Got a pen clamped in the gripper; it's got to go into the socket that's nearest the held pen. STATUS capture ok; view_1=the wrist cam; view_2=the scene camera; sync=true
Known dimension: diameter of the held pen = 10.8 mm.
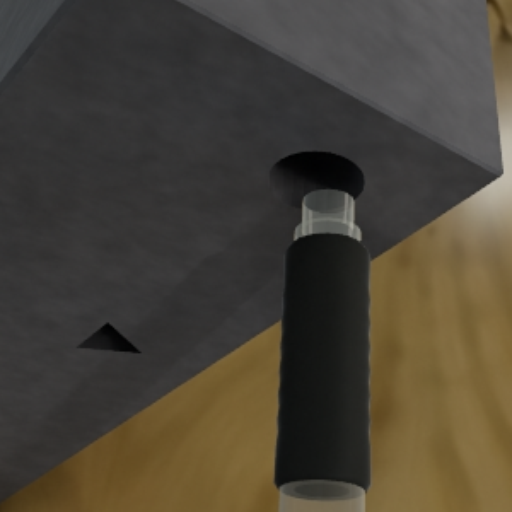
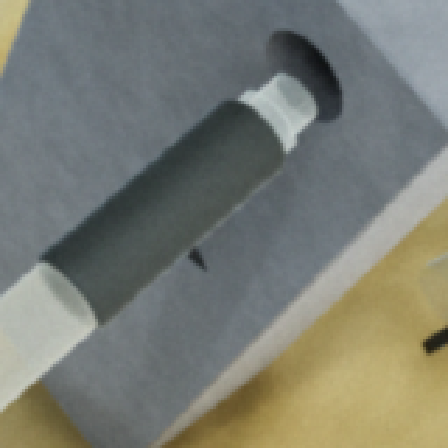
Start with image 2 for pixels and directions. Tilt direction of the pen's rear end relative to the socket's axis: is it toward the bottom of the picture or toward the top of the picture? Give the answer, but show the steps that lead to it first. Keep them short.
Leading end at [296, 95]
30 mm back along its center line: [112, 256]
If it were straight, that would be at [103, 230]
The difference has a component of 26.9 px toward the bottom of the picture
At about 8.89 px/mm, that's 26.9 / 8.89 = 3.0 mm
Its rear end leans asin(3.0 / 30) = 6° that way, so its leading end points toward the top of the picture
=> Down
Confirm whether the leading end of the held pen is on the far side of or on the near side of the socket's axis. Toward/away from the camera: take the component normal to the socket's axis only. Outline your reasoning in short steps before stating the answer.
Image 2: leading end at [296, 95], socket at [303, 76]
Image 1: leading end at [328, 201], socket at [315, 181]
Let g be the gap along the axis, d the offset away from image 2's camera, and s the offset downward in image 2
s ≈ 1.4 mm
In image 2 it looks 2.0 mm out along the axis: 0.86 g + 0.51 d = 2.0
In image 1 it looks 1.7 mm across the axis (right is positive): -0.72 d + 0.69 s = 1.7
Solving: g = 2.9 mm, d = -1.0 mm
=> Near side
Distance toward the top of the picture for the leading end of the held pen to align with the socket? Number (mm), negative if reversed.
1.4
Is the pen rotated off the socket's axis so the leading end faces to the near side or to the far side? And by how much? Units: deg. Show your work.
If it were straight, the pen would be seen about 60° from end-on
It's seen about 66° from end-on
Its rear end leans 66 - 60 = 6° to the far side, so its leading end points to the near side
=> 6° to the near side
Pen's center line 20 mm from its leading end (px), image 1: [325, 348]
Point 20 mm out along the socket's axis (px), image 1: [311, 315]
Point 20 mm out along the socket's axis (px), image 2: [178, 163]
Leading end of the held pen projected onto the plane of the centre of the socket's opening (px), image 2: [314, 83]
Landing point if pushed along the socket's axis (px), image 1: [328, 183]
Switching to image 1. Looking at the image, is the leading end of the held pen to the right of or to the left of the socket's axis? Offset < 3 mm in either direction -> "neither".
neither
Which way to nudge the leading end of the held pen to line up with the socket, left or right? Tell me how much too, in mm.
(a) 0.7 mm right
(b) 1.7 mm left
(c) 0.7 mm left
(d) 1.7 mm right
b
